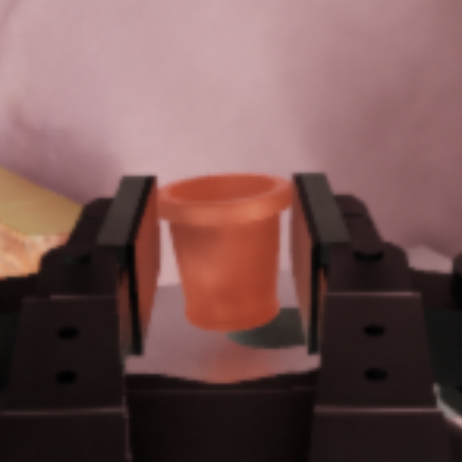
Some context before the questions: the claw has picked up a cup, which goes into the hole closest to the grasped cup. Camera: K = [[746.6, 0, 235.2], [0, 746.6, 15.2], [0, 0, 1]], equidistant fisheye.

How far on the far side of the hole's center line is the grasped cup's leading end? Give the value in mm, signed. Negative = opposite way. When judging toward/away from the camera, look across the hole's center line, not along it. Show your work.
Leading end at (232, 313), hole at (283, 326)
Gap along the axis ≈ 6.3 mm
Pushed straight in, it lands at (234, 338)
Its miss has a component of 7.9 px to the near side
Scale that way ≈ 1.53 px/mm
Offset = 7.9 / 1.53 = 5.2 mm
=> -5.2

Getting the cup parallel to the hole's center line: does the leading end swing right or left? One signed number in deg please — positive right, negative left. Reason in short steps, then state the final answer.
Leading end at (232, 313)
20 mm back along its center line: (225, 229)
If it were straight, that would be at (223, 228)
The difference has a component of 1.6 px right
At about 4.6 px/mm, that's 1.6 / 4.6 = 0.3 mm
Its tail end leans asin(0.3 / 20) = 1° that way, so its leading end points left
=> 1
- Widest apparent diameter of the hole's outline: 117 px
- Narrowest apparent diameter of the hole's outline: 40 px
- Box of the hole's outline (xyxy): [225, 307, 341, 348]
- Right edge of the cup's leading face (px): (279, 309)
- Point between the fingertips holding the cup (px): (225, 229)
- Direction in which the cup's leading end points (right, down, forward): [0.07, 1.00, 0.00]
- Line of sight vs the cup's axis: 67°
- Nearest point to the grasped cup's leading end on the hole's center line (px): (281, 301)
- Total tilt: 4°
